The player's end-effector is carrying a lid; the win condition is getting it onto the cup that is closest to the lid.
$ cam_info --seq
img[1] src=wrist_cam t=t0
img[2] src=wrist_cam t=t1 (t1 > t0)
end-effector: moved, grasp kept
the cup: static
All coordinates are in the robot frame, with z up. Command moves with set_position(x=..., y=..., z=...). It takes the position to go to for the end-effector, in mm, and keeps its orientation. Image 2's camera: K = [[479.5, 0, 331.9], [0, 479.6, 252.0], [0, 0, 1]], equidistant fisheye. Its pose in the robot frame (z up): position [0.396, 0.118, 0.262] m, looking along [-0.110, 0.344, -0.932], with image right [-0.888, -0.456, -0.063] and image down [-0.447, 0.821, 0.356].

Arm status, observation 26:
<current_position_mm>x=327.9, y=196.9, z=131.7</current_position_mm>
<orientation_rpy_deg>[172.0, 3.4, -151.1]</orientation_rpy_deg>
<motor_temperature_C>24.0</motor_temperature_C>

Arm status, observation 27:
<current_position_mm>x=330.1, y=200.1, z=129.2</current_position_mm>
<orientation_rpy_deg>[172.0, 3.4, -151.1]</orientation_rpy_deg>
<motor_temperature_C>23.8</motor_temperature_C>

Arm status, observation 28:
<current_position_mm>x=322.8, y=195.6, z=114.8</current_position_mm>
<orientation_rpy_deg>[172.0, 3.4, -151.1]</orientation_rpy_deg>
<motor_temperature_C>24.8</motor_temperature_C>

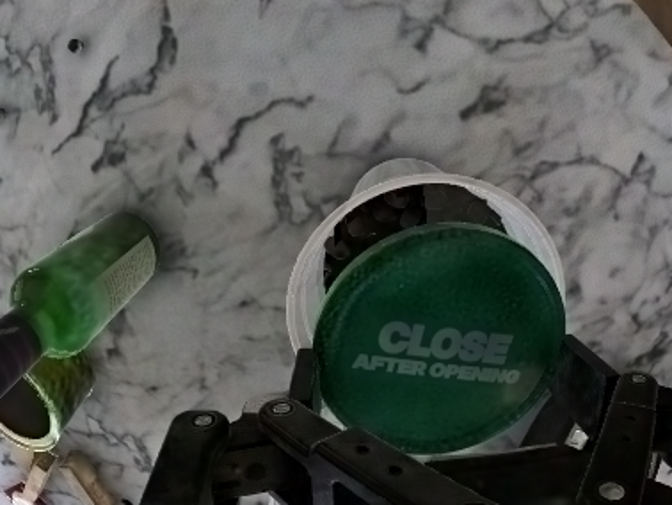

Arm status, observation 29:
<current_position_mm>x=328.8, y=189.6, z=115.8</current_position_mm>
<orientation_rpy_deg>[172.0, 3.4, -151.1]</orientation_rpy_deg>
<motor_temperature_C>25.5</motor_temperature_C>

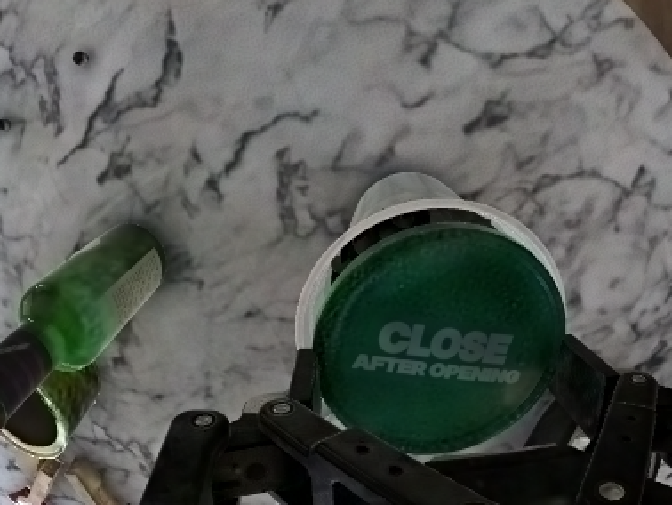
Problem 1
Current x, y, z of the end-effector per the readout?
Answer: x=328.8, y=189.6, z=115.8

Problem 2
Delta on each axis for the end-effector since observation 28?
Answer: x=6.0, y=-6.0, z=1.0
